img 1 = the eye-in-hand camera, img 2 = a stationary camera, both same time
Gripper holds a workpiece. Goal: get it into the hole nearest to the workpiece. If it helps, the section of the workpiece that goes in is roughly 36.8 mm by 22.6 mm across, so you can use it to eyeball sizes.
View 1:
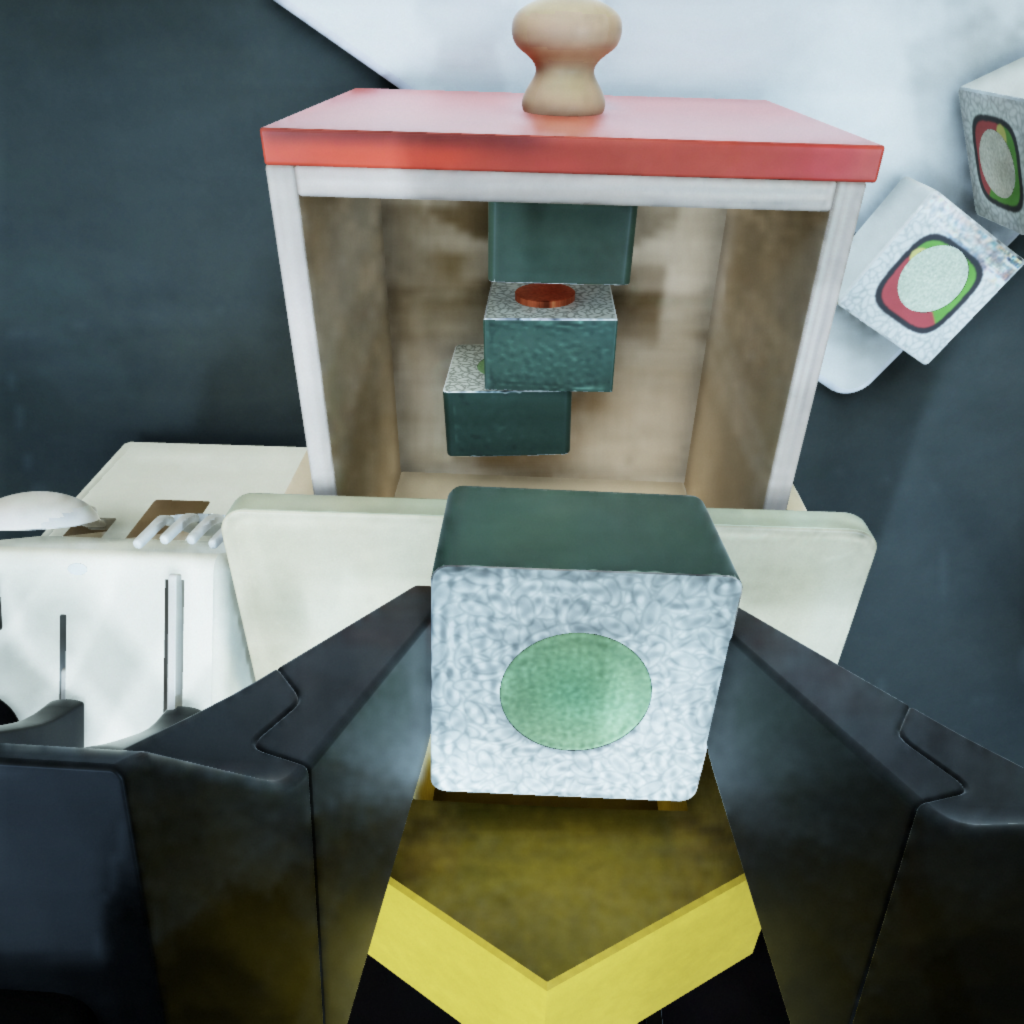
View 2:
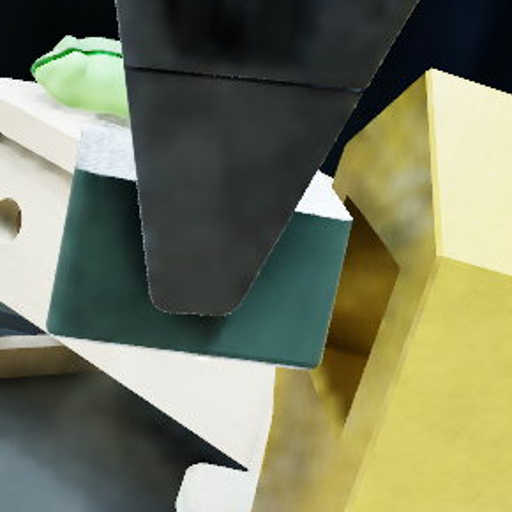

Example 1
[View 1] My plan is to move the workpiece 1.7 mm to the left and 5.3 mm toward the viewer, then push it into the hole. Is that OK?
Not yet. That move goes the wrong way. Tilt the workpiece's rear end 7 deg toward the viewer, pivoting on its leading end. Move the workpiece 1.7 mm to the left and 5.3 mm away from the viewer. Then slide it straight in.

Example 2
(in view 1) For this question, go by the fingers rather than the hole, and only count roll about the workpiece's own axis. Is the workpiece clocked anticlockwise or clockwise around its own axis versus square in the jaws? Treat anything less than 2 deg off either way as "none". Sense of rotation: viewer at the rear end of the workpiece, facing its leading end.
none

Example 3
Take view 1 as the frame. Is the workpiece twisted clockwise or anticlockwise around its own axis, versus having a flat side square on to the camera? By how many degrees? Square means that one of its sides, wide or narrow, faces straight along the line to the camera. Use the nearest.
6 deg anticlockwise
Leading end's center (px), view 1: [560, 742]
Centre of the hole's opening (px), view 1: [549, 735]
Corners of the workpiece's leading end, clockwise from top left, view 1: [447, 689], [667, 698], [693, 803], [432, 793]
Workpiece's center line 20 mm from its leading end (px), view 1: [569, 633]
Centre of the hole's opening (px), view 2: [343, 307]
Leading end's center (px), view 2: [321, 263]
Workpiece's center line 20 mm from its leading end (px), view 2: [186, 241]
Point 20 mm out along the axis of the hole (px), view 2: [213, 273]
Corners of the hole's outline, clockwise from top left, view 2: [347, 192], [401, 267], [337, 445], [296, 339]
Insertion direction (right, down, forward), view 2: [0.91, 0.28, 0.31]
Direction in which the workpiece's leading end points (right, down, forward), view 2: [0.95, 0.18, 0.27]
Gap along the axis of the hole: 4.9 mm
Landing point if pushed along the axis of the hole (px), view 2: [352, 271]
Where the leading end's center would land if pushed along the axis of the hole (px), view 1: [558, 763]

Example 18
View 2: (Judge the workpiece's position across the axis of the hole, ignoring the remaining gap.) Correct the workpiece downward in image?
Yes

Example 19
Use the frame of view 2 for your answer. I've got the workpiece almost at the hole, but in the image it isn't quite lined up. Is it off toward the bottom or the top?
top
